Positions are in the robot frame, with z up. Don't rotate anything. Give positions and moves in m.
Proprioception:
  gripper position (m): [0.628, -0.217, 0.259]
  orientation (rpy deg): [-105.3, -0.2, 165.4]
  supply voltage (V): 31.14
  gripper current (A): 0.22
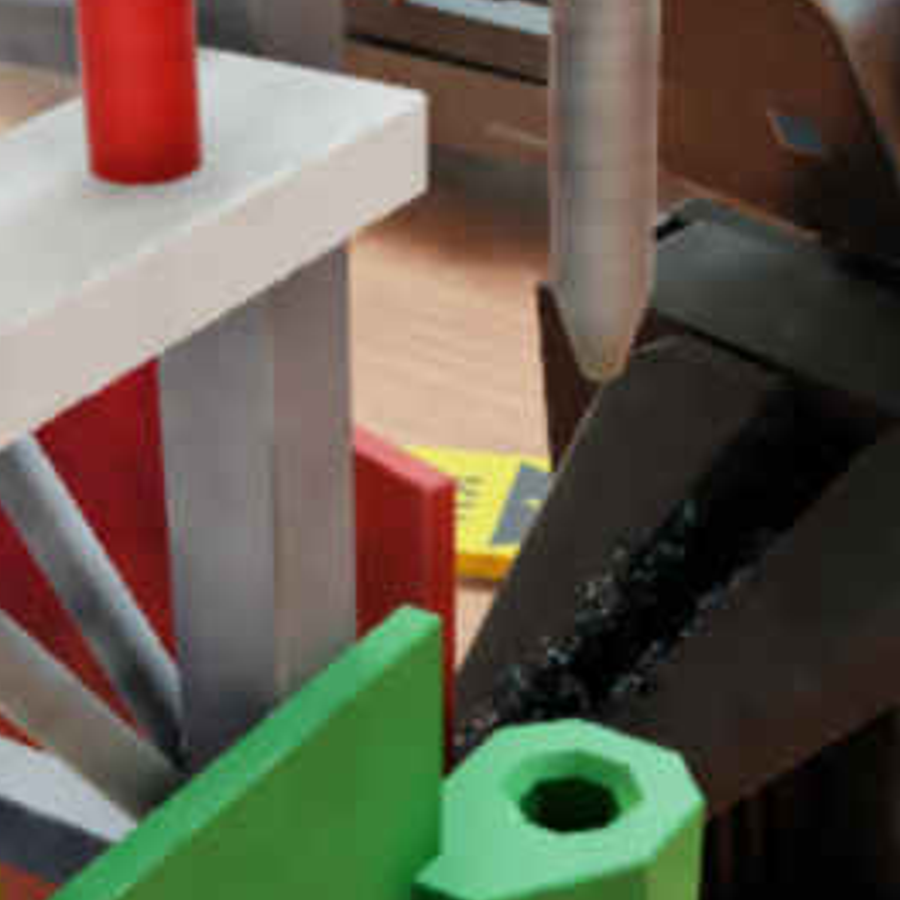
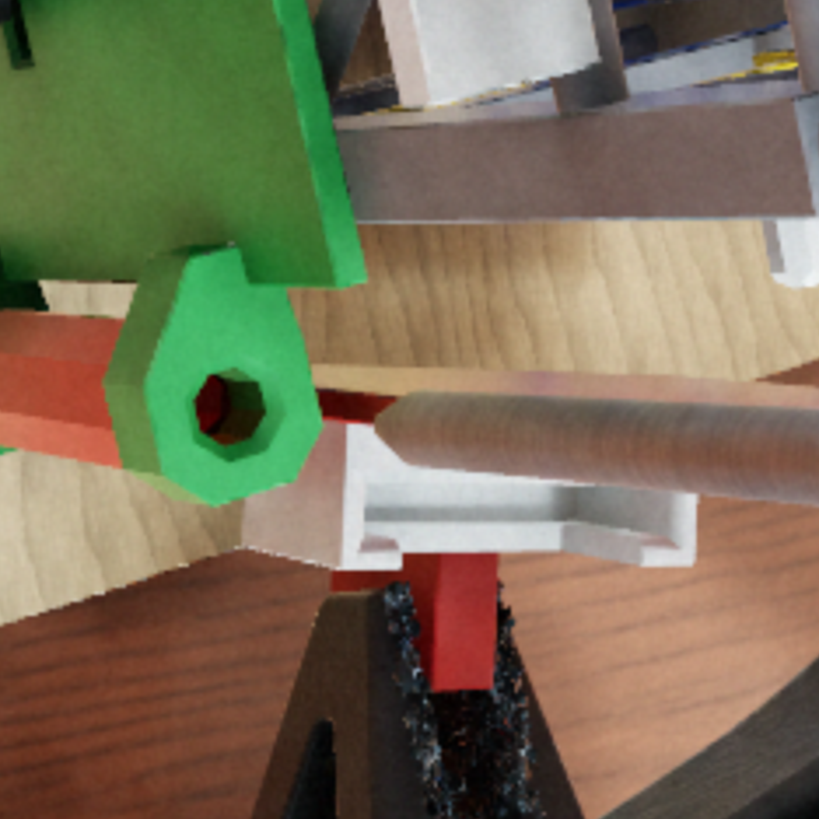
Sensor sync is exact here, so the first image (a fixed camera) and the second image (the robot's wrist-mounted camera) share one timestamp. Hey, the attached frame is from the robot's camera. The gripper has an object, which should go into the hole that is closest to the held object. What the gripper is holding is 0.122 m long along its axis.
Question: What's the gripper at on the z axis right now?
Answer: 0.259
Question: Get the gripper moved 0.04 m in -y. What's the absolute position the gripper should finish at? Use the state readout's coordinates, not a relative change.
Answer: [0.628, -0.257, 0.259]
